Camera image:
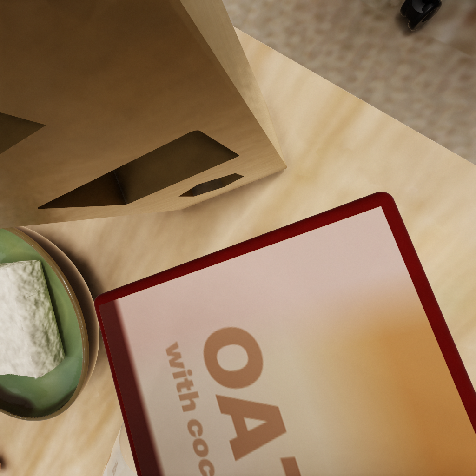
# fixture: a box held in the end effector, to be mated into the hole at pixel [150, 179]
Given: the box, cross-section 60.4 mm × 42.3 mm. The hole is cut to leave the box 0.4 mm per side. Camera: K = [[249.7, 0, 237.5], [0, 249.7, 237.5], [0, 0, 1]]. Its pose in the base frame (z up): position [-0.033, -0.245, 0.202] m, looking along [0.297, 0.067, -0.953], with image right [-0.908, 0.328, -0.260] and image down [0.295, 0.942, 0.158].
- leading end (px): (244,249)
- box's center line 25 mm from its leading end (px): (276,344)
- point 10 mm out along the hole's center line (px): (159,204)
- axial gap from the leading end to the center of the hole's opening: 32.7 mm
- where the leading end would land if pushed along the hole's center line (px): (201,126)
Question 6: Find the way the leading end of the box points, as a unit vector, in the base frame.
[0.04, -0.98, -0.18]
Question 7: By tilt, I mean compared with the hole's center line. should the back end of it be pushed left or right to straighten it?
right
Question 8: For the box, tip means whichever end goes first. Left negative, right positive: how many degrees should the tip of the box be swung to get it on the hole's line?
-2°
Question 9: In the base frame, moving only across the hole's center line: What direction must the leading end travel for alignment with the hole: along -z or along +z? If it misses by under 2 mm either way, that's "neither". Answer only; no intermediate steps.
-z
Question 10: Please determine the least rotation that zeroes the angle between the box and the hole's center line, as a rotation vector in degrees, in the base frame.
[-10, 0, -3]
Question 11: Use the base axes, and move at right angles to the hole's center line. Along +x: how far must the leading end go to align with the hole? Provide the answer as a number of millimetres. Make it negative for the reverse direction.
+32.0
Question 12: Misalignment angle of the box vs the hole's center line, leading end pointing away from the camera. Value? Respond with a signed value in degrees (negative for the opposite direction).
+10
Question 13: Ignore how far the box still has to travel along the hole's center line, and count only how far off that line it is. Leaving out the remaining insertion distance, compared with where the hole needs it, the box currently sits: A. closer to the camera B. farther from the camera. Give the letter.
A
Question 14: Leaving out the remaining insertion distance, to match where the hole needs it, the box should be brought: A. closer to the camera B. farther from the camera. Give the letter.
B
